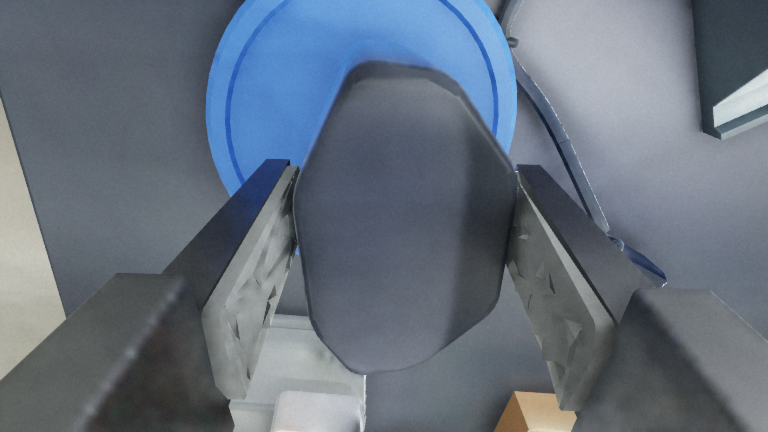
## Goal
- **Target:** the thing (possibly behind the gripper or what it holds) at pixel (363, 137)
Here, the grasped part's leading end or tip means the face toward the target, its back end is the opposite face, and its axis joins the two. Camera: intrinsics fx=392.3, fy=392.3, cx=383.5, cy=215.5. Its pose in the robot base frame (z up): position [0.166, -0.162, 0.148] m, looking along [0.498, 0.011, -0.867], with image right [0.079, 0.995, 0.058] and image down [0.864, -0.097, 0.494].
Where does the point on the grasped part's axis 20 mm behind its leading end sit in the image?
(396, 200)

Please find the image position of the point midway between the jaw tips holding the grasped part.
(400, 201)

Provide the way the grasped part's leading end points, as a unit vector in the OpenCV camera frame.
[-0.07, -0.45, 0.89]

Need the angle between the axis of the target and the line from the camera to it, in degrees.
18

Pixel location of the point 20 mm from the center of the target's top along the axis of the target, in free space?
(364, 161)

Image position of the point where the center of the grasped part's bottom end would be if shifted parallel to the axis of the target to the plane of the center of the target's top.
(383, 134)

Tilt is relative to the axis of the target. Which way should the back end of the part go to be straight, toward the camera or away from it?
Away from the camera, by 3°.

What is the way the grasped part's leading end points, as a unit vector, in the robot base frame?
[0.05, -0.01, -1.00]

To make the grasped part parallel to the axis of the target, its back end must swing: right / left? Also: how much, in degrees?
1° left

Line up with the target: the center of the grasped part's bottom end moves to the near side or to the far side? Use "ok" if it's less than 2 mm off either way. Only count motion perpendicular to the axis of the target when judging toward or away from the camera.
ok

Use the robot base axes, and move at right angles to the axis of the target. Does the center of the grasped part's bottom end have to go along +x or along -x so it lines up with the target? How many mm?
0.2 mm +x

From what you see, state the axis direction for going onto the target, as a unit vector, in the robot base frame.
[0.00, 0.00, -1.00]

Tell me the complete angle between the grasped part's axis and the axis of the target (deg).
3
